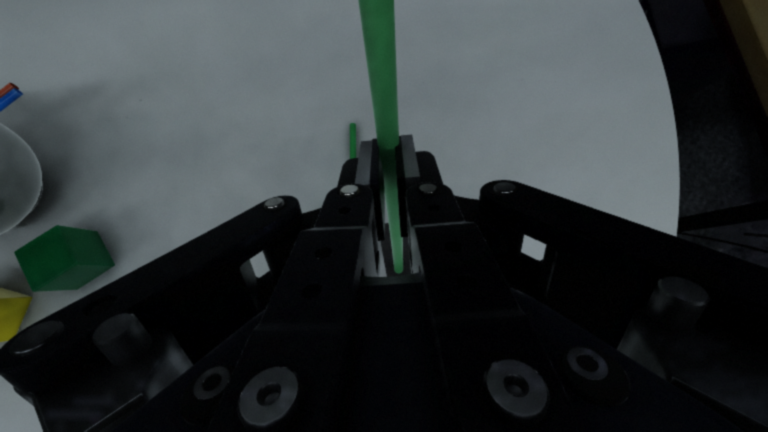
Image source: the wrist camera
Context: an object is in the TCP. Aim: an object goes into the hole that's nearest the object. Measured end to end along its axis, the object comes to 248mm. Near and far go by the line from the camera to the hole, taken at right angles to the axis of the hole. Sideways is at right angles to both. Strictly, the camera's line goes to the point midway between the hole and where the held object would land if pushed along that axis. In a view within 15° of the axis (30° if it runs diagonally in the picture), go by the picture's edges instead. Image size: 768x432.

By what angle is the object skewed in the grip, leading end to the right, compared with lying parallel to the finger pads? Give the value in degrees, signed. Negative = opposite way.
0
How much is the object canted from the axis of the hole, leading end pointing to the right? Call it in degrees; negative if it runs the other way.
-6
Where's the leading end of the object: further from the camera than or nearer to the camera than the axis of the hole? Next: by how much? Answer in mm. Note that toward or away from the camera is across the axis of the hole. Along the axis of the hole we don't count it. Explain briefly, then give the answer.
Leading end at [398, 269], hole at [398, 263]
Gap along the axis ≈ 1.5 mm
Pushed straight in, it lands at [398, 269]
Its miss has a component of 6.1 px nearer to the camera
Scale that way ≈ 1.09 px/mm
Offset = 6.1 / 1.09 = 5.6 mm
=> nearer, 5.6 mm
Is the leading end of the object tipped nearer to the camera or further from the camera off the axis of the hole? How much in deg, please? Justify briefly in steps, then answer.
If it were straight, the object would be seen about 20° from end-on
It's seen about 14° from end-on
Its tail end leans 20 - 14 = 6° nearer to the camera, so its leading end points further from the camera
=> further, 6 degrees
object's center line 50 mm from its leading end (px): [397, 251]
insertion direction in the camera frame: [0.19, 0.45, 0.87]
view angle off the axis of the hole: 21 degrees
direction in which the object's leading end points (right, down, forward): [0.06, 0.40, 0.91]
